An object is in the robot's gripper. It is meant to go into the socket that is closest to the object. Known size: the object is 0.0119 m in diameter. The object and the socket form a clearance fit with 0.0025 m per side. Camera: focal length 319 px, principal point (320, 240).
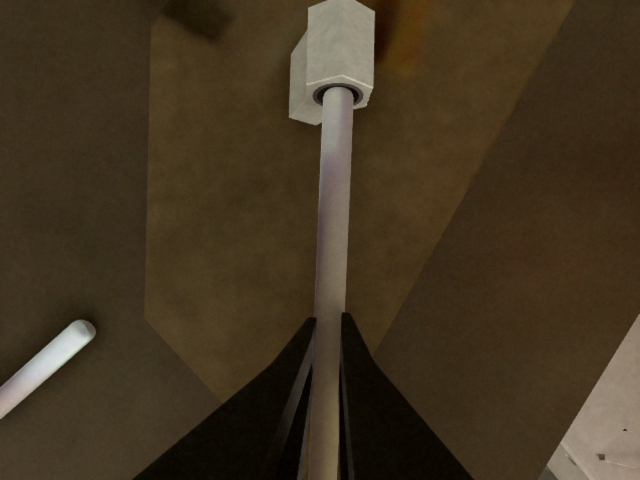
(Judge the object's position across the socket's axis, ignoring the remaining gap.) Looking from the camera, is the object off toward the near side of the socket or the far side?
Near side
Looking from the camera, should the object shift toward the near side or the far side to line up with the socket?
Far side
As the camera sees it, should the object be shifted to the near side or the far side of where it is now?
the far side
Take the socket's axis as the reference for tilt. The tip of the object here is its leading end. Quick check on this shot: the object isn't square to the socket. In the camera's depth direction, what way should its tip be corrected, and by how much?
Toward the camera, 4.6°
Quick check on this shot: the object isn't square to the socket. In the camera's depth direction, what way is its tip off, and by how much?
Away from the camera, 4.6°
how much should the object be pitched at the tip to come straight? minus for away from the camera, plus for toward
+4.6°
